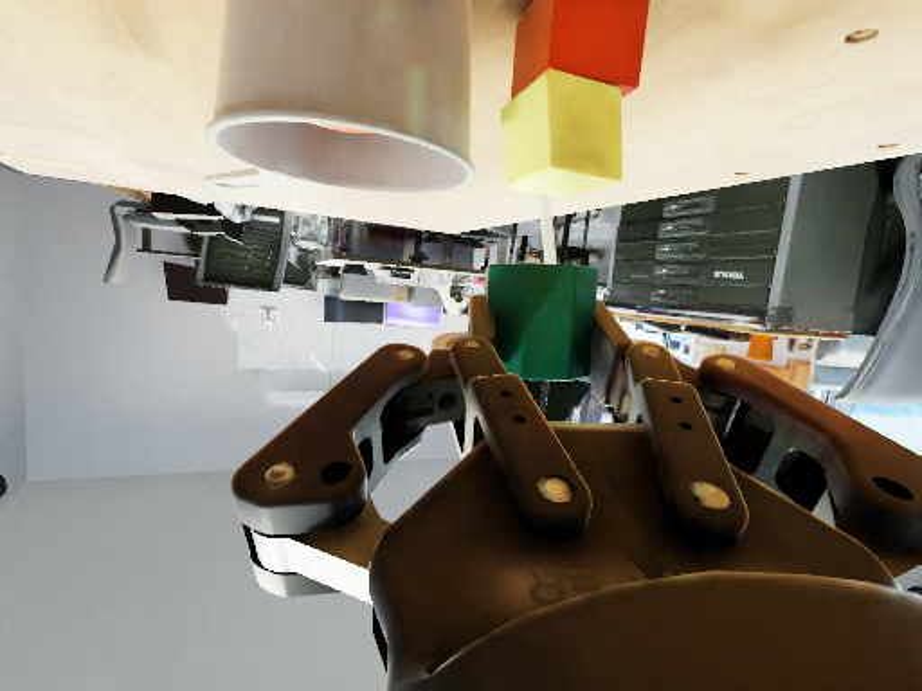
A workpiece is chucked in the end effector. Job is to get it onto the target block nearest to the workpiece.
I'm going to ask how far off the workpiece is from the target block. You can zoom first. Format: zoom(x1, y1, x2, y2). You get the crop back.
zoom(410, 110, 750, 450)
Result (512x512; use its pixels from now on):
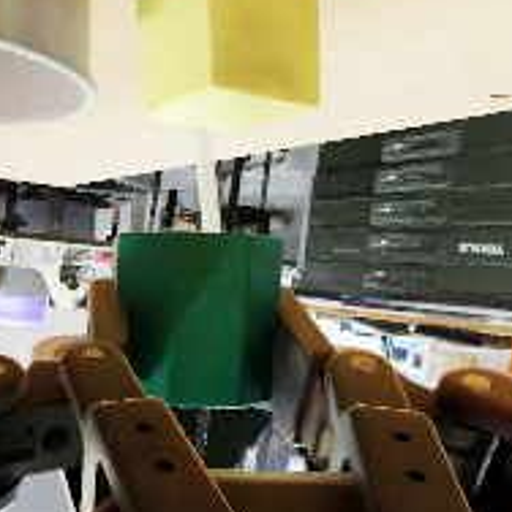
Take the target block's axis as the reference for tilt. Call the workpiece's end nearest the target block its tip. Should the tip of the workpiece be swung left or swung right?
It should be swung right.
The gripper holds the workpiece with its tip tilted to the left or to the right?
The tip is tilted to the left.
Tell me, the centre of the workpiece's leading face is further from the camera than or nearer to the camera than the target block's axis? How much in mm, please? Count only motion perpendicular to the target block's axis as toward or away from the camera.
Hard to tell from this view: probably between 8 mm nearer and 4 mm further. I'd look again from closer, or from another side.
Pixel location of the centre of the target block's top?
[226, 114]
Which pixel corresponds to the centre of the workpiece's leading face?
[195, 237]
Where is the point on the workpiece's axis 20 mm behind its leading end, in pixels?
[191, 321]
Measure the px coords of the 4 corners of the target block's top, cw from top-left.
[142, 118], [213, 89], [322, 110], [236, 134]
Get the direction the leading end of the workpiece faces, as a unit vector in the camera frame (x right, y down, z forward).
[0.03, -0.99, -0.10]
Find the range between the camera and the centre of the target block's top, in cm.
17.4 cm
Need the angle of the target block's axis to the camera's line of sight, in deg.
77
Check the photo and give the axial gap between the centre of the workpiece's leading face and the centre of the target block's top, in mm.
30
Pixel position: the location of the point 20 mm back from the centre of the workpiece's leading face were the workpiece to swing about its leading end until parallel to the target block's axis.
[186, 321]
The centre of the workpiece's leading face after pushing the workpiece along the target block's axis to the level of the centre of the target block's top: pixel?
[208, 108]
